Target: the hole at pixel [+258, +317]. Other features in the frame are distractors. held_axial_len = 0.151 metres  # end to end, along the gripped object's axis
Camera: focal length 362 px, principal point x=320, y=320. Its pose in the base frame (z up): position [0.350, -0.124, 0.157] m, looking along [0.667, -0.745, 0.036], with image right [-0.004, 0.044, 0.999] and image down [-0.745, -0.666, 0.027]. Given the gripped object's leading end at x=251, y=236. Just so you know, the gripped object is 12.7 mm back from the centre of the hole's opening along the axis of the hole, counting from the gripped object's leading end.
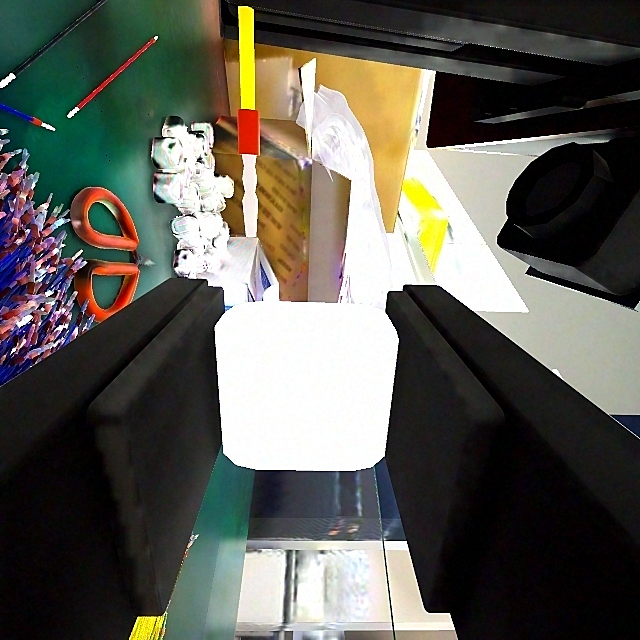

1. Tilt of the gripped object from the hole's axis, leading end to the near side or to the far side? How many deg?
Far side, 1°
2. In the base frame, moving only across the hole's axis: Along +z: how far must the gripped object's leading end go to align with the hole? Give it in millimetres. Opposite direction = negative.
1.3
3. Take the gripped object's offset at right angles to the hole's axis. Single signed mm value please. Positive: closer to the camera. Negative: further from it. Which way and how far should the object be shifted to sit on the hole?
3.3
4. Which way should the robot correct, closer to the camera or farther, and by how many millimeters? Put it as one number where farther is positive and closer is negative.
-3.3 mm
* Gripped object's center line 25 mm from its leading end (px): x=246, y=48
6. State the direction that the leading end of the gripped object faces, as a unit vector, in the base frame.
[-0.45, -0.89, -0.01]
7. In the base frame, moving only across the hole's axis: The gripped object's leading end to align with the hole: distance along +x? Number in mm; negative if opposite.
-2.8
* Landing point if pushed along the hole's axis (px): x=253, y=311
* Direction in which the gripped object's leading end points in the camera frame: [-0.05, 0.93, 0.37]
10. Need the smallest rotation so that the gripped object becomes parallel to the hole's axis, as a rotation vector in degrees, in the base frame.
[-1, 0, -1]
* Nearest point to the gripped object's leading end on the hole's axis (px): x=256, y=239
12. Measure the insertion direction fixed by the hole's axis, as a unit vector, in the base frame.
[-0.46, -0.89, 0.00]
